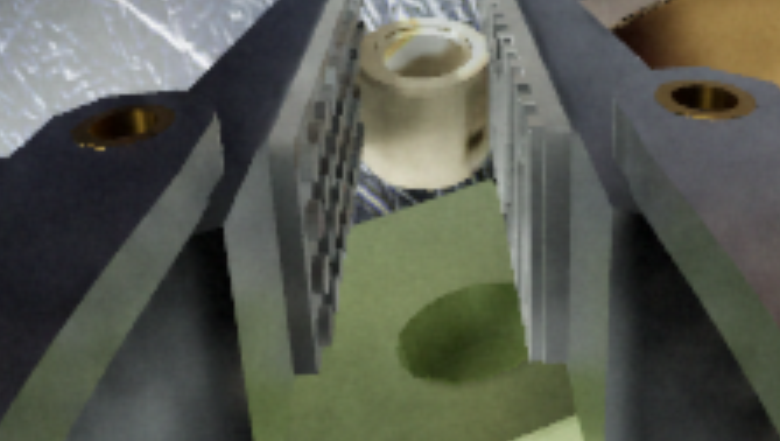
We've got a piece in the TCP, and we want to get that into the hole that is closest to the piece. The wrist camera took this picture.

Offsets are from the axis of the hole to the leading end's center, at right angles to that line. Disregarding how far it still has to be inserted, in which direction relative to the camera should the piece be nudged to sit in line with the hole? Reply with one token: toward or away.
toward
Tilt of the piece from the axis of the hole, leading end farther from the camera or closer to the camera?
Farther
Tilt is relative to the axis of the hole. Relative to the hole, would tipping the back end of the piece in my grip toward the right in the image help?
No
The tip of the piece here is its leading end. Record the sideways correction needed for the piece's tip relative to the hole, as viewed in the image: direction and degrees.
Right, 11°
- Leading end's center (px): (426, 146)
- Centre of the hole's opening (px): (474, 327)
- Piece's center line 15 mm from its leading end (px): (423, 59)
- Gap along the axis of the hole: 0.0263 m
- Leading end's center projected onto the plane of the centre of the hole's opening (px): (470, 309)
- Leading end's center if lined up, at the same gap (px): (427, 158)
